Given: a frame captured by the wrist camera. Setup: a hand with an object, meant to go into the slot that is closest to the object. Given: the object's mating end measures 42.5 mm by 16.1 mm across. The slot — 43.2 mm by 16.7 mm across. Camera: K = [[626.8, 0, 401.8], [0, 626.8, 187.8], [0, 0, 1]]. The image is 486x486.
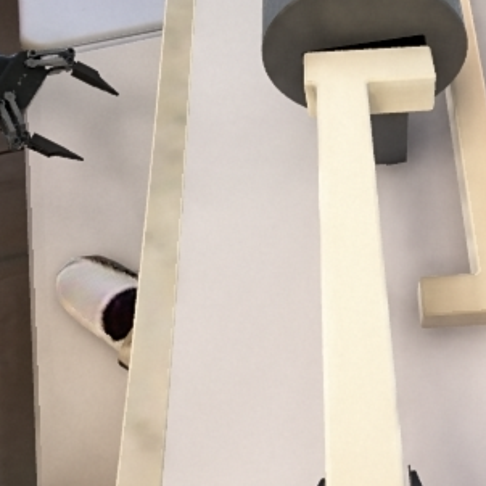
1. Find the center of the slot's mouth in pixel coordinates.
[366, 59]
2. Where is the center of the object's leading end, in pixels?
[368, 66]
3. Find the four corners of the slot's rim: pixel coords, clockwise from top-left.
[300, 52], [425, 33], [428, 65], [311, 82]
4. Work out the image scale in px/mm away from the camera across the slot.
1.9
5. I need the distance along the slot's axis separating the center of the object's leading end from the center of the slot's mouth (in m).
0.0050 m
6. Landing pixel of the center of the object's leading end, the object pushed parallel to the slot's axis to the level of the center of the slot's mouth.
[367, 55]
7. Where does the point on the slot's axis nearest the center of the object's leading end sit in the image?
[367, 70]
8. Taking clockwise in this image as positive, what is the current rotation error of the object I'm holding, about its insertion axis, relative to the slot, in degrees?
+7°
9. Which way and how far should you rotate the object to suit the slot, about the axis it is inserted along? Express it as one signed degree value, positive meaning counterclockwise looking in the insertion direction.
+7°
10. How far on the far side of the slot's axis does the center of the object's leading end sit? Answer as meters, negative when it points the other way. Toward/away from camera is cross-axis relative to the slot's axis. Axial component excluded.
-0.0021
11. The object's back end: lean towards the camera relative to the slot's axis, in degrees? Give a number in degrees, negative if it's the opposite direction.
9
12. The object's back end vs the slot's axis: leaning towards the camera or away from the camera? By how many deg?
towards, 9°
